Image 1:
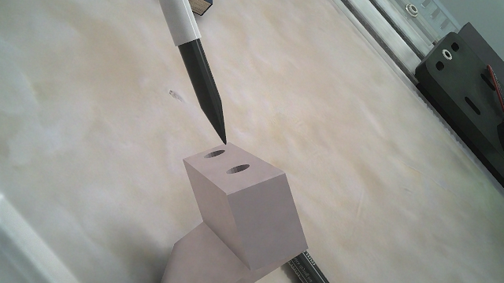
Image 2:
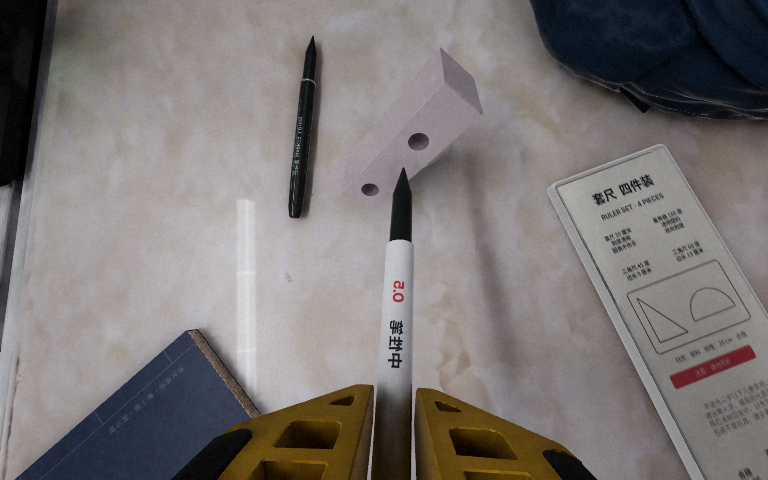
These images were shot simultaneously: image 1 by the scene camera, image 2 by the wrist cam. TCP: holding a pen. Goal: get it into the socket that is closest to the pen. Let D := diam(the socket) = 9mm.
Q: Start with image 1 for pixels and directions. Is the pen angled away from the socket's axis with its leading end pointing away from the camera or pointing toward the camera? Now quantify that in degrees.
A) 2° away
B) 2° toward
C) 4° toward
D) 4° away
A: C
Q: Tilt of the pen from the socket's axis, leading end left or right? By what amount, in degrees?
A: right, 2°
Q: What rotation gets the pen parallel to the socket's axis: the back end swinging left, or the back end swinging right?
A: right
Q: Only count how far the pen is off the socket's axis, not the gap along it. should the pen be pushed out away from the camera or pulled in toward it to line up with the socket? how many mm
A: pulled in toward the camera, 9 mm
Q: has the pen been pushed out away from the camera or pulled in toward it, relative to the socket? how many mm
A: pushed out away from the camera, 9 mm
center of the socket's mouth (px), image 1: [237, 169]
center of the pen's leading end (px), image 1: [226, 144]
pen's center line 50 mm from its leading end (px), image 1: [178, 15]
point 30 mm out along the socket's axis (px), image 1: [212, 90]
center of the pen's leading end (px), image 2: [403, 167]
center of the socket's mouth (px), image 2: [418, 142]
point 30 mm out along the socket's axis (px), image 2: [420, 192]
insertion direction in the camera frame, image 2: [0.04, -0.81, 0.59]
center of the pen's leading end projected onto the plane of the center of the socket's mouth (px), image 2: [403, 155]
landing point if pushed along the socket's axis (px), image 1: [232, 164]
